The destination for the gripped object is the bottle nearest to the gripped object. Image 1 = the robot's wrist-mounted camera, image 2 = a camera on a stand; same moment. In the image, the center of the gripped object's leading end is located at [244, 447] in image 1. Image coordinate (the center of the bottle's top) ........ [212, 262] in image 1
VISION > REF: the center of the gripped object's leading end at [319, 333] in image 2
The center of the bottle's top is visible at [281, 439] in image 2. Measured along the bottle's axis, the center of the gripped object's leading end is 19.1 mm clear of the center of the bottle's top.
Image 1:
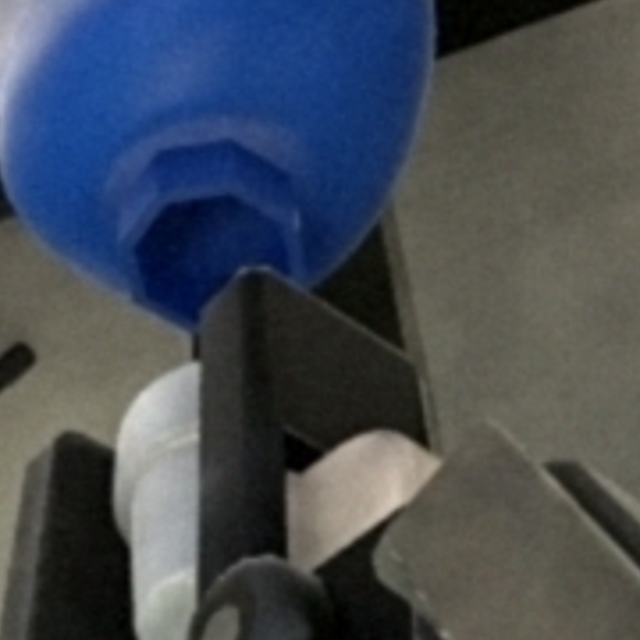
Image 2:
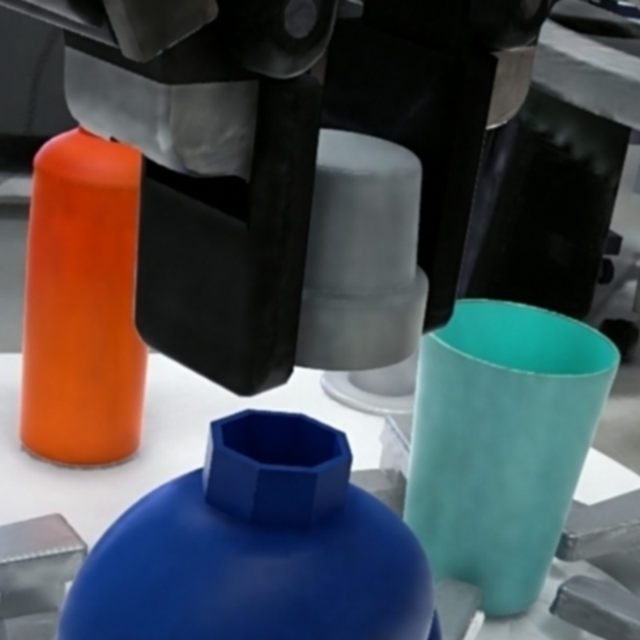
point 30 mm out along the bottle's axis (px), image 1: [218, 462]
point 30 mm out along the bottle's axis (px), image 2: [314, 226]
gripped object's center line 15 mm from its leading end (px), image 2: [334, 217]
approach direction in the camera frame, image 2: [-0.20, 0.92, 0.33]
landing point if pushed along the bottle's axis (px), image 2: [297, 470]
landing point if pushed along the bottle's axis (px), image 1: [238, 326]
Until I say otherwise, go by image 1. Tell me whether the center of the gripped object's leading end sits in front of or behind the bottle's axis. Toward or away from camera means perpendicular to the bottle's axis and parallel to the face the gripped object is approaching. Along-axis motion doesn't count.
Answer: behind
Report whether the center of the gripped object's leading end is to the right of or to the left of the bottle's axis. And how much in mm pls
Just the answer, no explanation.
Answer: right, 3 mm
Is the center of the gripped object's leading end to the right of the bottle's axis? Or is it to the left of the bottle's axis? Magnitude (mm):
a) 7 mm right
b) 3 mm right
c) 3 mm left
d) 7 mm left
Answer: b
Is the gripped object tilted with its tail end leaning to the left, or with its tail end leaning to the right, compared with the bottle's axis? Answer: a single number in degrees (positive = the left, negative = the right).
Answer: 1.8
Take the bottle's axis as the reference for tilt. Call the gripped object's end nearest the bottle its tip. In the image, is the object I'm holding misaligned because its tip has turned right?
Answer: Yes
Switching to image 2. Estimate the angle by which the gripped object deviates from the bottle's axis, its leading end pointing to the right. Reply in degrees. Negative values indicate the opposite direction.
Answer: 1.8
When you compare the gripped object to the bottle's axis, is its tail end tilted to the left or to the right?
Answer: left
